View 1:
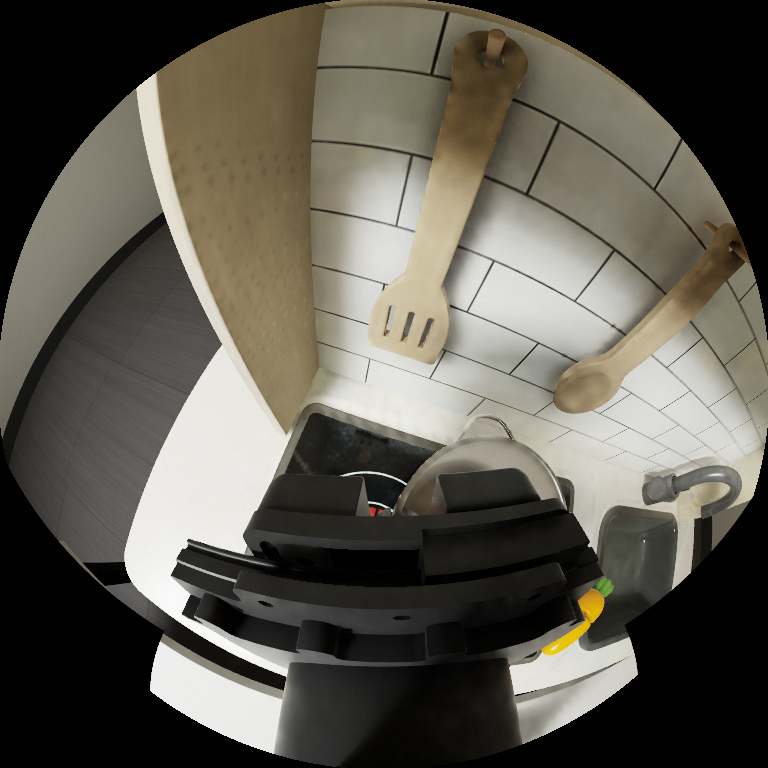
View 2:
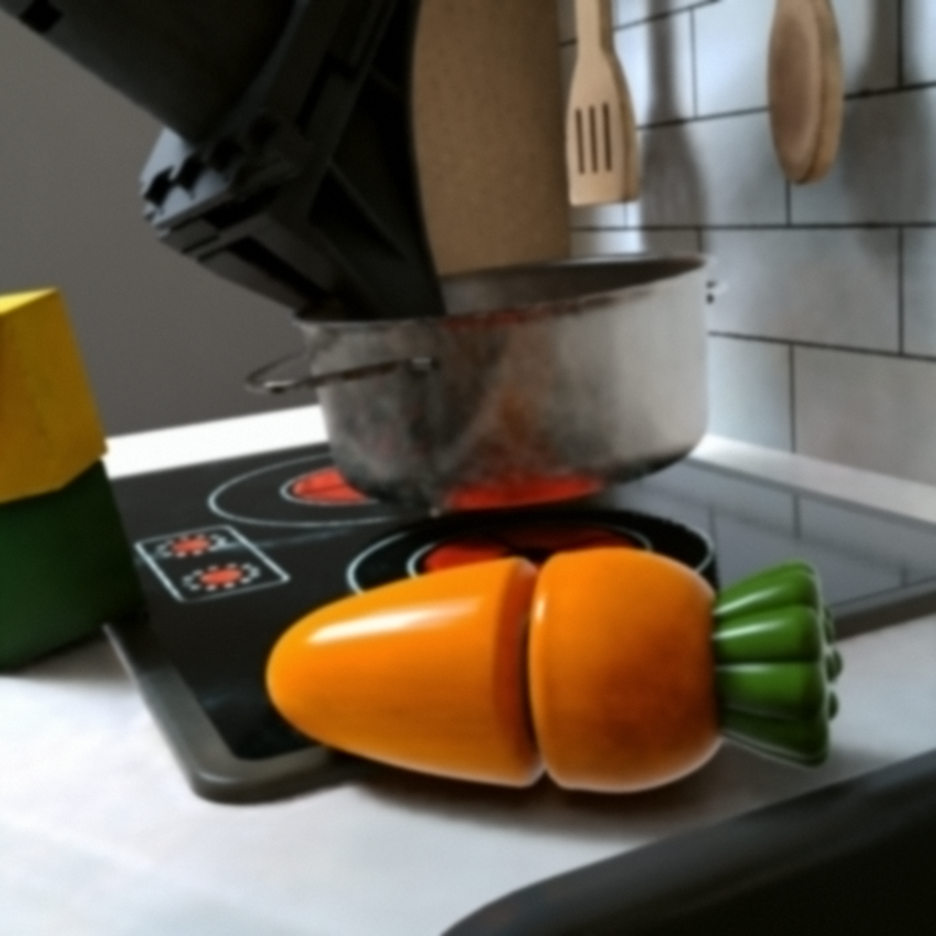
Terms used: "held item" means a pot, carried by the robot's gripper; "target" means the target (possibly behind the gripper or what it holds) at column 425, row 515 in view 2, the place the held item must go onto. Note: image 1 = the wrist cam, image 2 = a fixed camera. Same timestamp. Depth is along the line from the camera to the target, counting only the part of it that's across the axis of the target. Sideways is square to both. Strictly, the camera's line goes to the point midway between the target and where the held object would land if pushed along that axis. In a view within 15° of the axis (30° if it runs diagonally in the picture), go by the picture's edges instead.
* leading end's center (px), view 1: [459, 529]
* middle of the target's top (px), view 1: [436, 563]
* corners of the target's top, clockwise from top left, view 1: [311, 410], [571, 487], [535, 656], [236, 608]
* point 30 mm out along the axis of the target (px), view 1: [450, 569]
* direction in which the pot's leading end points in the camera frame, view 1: [-0.13, 0.44, 0.89]
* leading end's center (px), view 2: [523, 461]
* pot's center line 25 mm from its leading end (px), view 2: [512, 377]
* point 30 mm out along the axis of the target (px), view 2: [415, 414]
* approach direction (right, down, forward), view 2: [0.09, 0.97, 0.22]
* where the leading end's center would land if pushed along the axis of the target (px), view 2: [526, 501]
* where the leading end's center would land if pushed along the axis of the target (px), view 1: [453, 529]
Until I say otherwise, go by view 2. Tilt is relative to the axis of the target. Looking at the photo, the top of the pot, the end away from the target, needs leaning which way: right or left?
right
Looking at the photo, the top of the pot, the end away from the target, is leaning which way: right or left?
left
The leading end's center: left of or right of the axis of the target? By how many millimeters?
29.9 mm right
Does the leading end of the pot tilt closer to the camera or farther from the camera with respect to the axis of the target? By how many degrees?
1° farther
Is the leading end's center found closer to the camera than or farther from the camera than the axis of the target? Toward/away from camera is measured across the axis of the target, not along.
farther
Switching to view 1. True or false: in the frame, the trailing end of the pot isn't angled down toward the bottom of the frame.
False
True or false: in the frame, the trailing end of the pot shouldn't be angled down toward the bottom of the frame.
True
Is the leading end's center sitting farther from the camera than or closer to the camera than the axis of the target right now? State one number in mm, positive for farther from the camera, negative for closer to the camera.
6.0
